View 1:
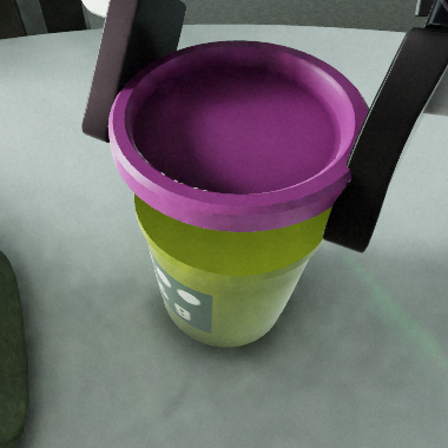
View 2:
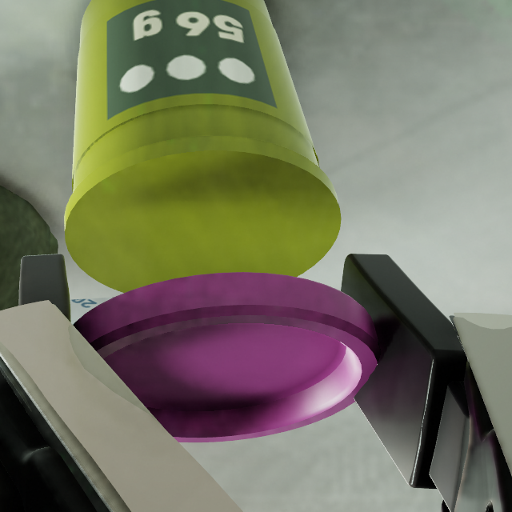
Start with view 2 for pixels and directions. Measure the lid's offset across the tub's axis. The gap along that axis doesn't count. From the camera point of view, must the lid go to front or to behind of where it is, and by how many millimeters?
To front, 2 mm
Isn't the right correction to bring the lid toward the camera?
Yes
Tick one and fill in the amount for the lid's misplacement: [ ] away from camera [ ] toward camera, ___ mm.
Away from camera, 2 mm
